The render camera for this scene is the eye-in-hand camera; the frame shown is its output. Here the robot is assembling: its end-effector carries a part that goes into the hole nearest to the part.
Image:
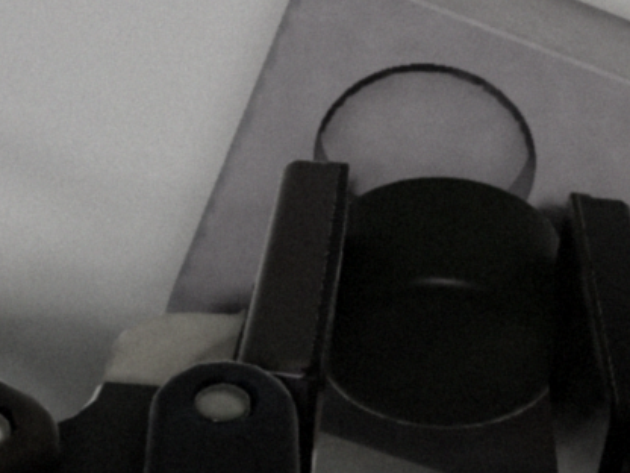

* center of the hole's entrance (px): (424, 163)
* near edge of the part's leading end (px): (446, 174)
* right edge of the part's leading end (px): (563, 263)
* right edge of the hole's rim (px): (536, 168)
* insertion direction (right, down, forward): [0.04, -0.42, 0.90]
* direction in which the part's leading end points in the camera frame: [0.05, -0.66, 0.75]
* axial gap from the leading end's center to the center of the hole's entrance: 22.1 mm
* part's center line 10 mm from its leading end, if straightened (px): (441, 308)
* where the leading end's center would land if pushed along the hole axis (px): (445, 162)

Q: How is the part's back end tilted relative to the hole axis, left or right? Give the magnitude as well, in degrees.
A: 0.5° left

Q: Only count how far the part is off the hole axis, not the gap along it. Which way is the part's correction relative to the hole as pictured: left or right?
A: Left

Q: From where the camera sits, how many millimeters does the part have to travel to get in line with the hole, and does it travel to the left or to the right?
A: 2.8 mm, to the left

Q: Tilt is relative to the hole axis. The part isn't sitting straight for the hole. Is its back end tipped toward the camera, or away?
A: Away

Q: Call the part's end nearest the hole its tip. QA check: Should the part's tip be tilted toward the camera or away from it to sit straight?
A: The tip should be tilted 16.0° away from the camera.

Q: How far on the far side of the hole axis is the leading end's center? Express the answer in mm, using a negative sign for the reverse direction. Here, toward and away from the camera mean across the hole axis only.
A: -0.4
